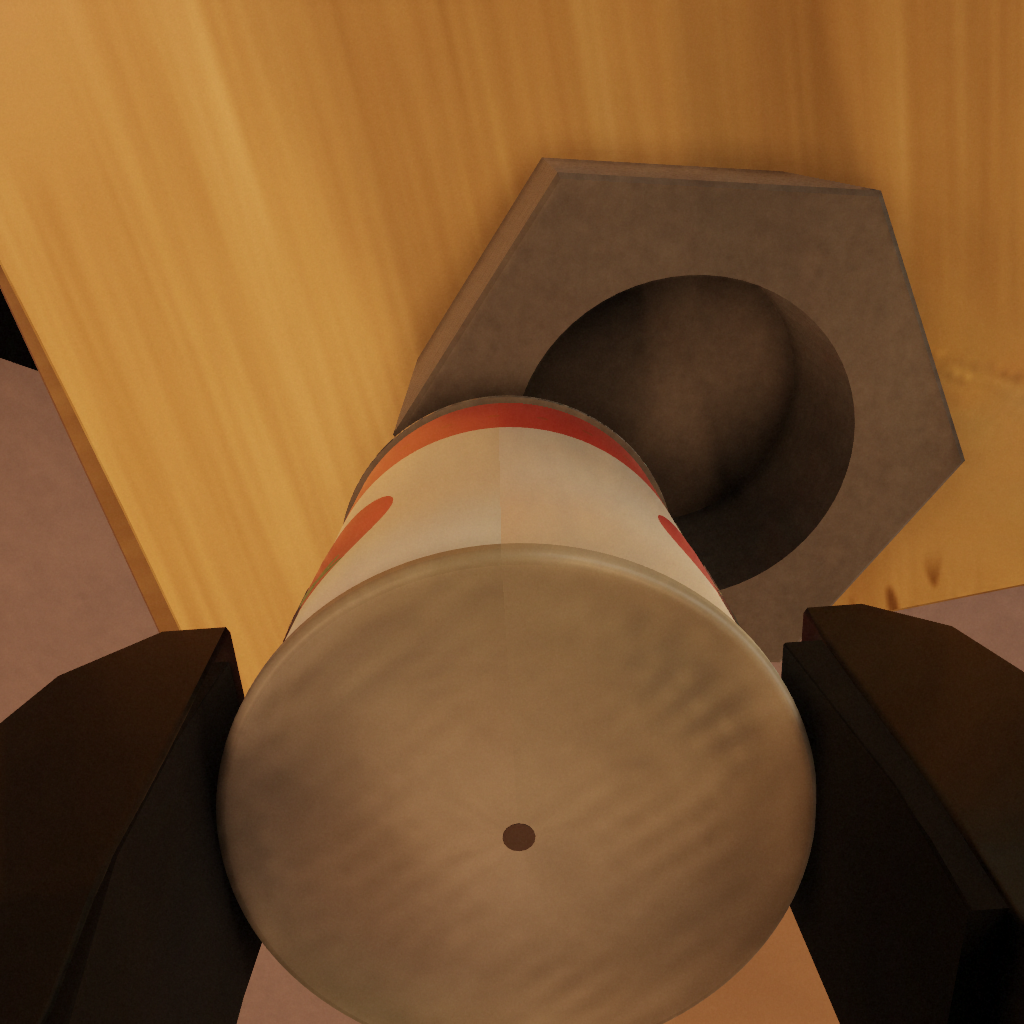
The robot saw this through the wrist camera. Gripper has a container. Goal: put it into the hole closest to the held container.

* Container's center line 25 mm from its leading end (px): (510, 638)
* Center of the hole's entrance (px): (683, 449)
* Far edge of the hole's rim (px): (712, 592)
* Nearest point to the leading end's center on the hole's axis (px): (691, 464)
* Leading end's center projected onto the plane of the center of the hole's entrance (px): (507, 538)
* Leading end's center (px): (507, 557)

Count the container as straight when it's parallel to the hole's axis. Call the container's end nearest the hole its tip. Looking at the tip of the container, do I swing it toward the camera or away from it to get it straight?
Toward

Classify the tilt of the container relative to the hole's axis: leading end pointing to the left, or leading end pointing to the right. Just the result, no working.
Left

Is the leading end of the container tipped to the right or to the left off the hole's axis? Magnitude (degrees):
Left, 2°

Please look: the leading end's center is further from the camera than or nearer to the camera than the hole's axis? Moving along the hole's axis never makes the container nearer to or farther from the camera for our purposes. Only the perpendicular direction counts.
Further

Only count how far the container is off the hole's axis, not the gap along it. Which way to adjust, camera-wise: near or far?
Near.
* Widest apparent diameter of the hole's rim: 348 px
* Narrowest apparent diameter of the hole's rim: 313 px
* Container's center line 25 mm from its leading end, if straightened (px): (510, 659)
